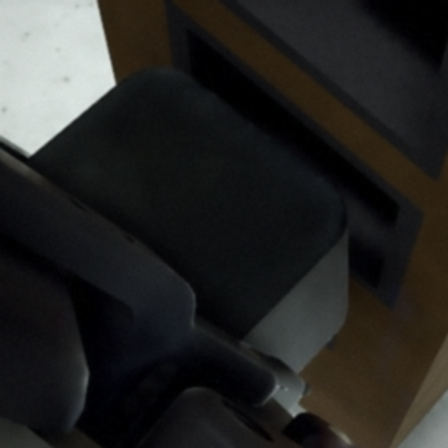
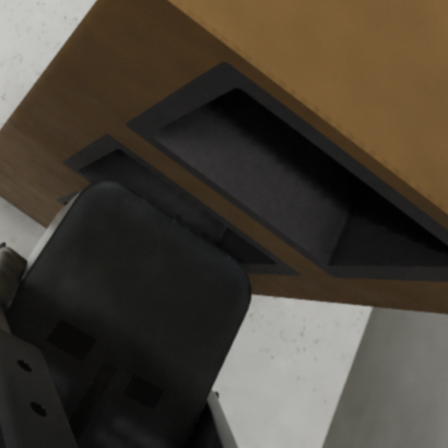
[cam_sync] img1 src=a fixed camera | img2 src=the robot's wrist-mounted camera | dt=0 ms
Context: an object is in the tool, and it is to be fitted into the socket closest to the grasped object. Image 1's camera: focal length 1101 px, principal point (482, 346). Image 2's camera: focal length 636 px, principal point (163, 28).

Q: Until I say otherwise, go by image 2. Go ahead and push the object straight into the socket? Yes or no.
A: No. Turn the object 5° clockwise, as seen from its tail end. Then guide it straight in.
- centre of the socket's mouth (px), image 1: (289, 169)
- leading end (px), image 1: (270, 185)
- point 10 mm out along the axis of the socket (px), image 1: (253, 203)
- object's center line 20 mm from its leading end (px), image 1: (195, 257)
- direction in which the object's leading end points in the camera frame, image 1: [0.62, -0.70, 0.36]
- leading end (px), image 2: (159, 229)
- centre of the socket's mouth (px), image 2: (169, 212)
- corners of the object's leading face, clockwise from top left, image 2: (84, 197), (113, 173), (253, 269), (197, 274)
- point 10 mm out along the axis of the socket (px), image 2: (150, 246)
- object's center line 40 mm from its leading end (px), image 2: (74, 379)
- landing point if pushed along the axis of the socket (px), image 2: (169, 212)
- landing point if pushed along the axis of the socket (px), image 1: (289, 167)
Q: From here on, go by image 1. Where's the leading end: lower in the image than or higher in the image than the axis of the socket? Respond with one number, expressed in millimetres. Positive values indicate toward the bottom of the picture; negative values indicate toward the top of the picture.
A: -0.2
